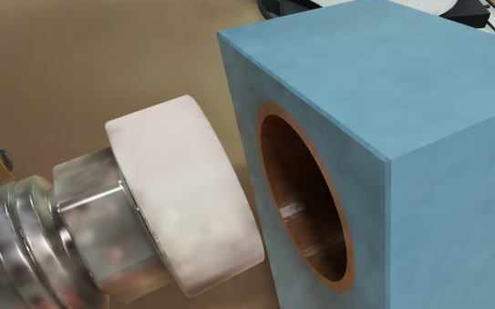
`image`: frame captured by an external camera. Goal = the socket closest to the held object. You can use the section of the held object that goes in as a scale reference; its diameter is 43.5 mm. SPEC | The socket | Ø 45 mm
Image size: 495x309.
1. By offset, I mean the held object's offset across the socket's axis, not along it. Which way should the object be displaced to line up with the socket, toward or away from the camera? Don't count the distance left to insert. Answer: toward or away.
toward

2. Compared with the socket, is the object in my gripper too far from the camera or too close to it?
It's too far from the camera.

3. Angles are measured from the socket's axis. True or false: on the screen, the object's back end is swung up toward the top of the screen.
False

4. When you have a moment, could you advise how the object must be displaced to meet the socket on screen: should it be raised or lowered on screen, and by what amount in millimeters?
Lowered, 11.5 mm

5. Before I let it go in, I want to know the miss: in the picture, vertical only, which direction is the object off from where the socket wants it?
Up

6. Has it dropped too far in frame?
No

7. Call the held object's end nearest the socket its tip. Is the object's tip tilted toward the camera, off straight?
Yes.
